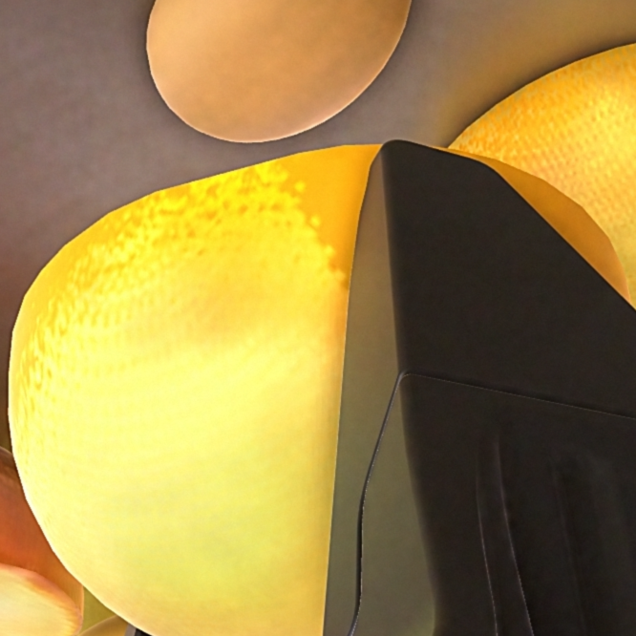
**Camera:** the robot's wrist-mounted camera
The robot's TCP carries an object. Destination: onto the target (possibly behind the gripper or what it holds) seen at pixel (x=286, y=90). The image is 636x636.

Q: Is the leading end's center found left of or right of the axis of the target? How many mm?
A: right, 0.7 mm
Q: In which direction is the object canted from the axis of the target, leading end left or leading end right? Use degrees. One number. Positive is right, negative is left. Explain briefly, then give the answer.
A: Leading end at [322, 358]
10 mm back along its center line: [330, 436]
If it were straight, that would be at [332, 439]
The difference has a component of 1.0 px left
At about 9.71 px/mm, that's 1.0 / 9.71 = 0.1 mm
Its rear end leans asin(0.1 / 10) = 1° that way, so its leading end points right
Answer: 1
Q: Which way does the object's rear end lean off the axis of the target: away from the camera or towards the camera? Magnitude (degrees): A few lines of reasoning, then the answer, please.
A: Leading end at [322, 358]
10 mm back along its center line: [330, 436]
If it were straight, that would be at [332, 439]
The difference has a component of 3.3 px towards the camera
At about 4.64 px/mm, that's 3.3 / 4.64 = 0.7 mm
Its rear end leans asin(0.7 / 10) = 4° that way, so its leading end points away from the camera
Answer: towards, 4 degrees
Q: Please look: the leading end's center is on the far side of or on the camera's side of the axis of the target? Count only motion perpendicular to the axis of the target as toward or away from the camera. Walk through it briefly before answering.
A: Leading end at [322, 358], target at [286, 90]
Gap along the axis ≈ 36.2 mm
Pushed straight on, it lands at [295, 114]
Its miss has a component of 24.8 px away from the camera
Scale that way ≈ 5.83 px/mm
Offset = 24.8 / 5.83 = 4.3 mm
Answer: far side
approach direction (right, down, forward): [-0.09, -0.83, 0.55]
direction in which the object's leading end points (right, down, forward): [-0.07, -0.79, 0.60]
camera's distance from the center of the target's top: 14.7 cm
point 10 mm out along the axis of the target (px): [293, 151]
